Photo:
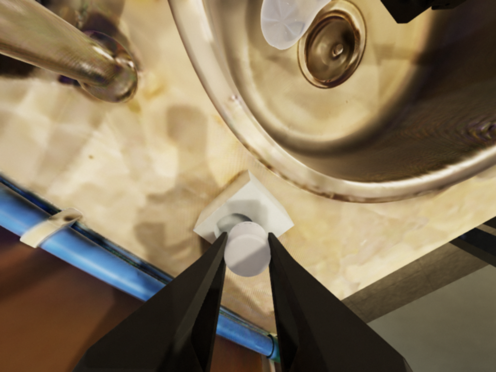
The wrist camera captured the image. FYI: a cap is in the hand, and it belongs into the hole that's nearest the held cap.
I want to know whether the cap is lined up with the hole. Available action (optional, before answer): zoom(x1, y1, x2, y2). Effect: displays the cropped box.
zoom(210, 190, 310, 290)
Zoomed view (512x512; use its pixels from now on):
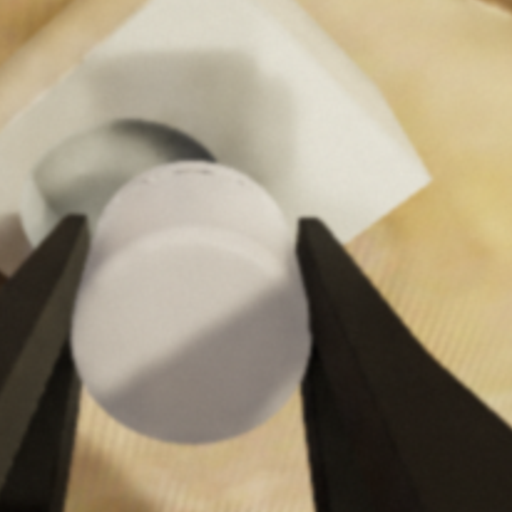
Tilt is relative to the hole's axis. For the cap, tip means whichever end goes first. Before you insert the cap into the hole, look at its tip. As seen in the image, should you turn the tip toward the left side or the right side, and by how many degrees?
The left side, 3.9 degrees
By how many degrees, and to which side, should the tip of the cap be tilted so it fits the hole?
3.9° to the left
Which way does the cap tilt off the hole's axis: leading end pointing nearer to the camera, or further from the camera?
further
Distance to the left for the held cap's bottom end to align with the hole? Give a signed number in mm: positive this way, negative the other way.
+10.4
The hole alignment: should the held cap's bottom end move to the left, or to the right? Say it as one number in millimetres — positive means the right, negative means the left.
-10.4
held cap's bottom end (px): (192,253)
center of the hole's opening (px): (126,208)
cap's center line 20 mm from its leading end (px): (191,336)
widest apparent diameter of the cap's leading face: 198 px
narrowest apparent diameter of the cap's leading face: 180 px
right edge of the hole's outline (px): (230,203)
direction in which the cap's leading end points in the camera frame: [0.01, -0.17, 0.99]
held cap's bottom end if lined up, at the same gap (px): (124,258)
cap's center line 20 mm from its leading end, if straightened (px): (202,362)
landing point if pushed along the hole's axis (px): (187,203)
